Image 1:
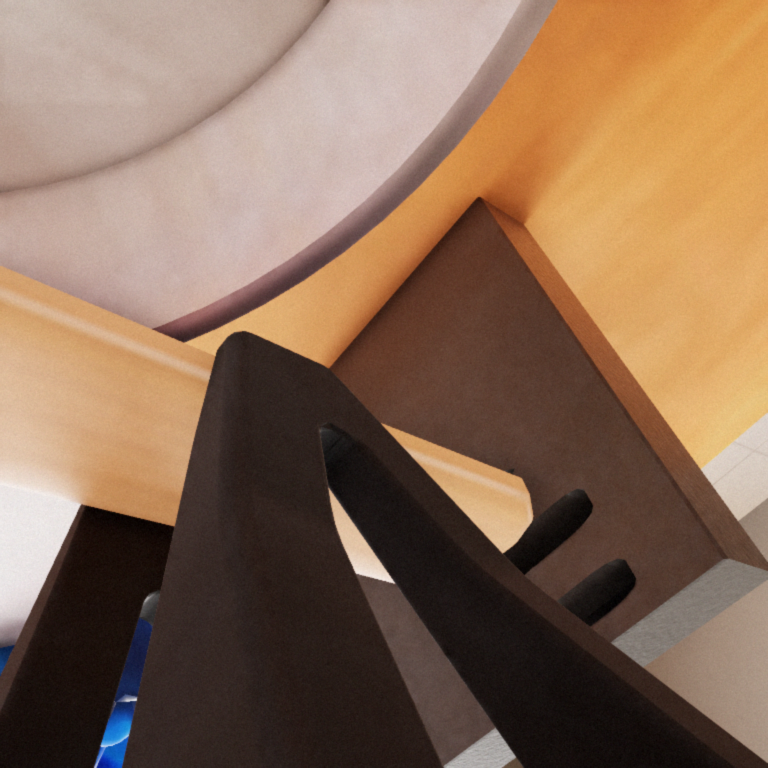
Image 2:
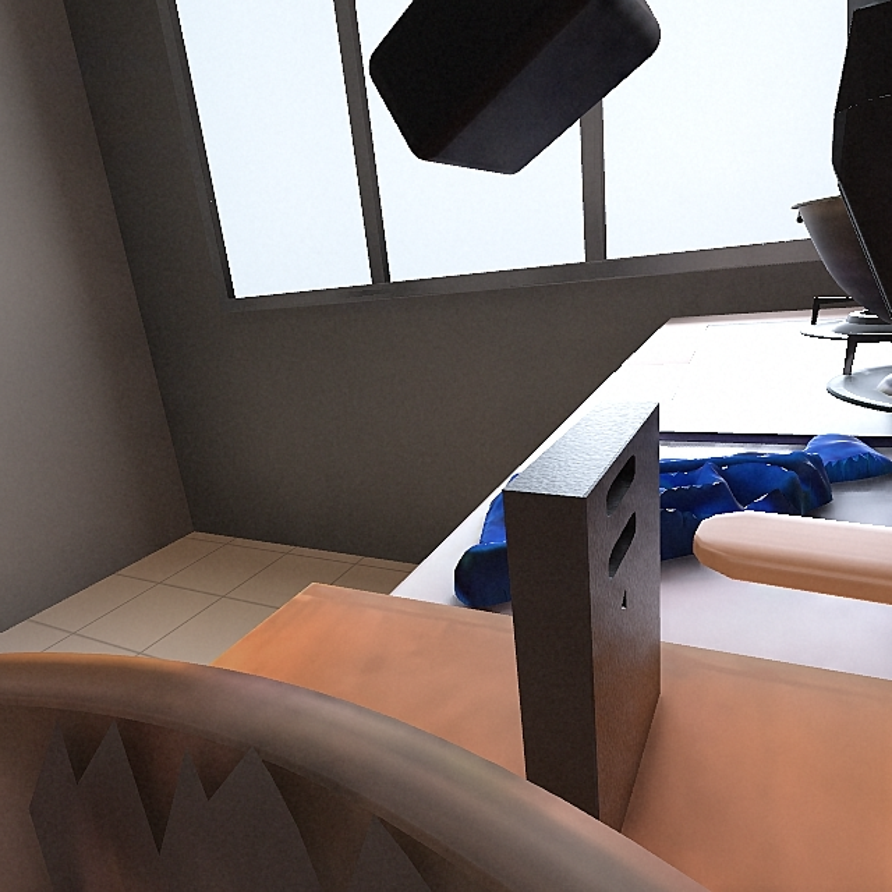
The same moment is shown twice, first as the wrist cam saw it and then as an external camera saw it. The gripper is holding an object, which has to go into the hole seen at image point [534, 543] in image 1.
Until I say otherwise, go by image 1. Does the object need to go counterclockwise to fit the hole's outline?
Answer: Yes
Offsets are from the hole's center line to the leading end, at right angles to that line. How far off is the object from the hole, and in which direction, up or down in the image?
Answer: 2 mm down
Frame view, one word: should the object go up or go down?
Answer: up
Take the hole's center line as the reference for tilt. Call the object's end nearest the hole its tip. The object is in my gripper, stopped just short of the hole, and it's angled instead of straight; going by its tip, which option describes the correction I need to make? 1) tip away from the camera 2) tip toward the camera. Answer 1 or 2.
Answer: 2
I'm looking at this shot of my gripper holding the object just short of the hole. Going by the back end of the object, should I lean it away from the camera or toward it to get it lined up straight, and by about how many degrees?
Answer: Away from the camera, 4°
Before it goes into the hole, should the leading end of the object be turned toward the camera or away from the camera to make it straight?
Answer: toward
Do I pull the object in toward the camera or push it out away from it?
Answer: Push it out away from the camera, 5 mm.
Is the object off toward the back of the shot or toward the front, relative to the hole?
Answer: Toward the front
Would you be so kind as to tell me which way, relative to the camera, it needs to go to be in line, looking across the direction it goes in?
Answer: Away from the camera
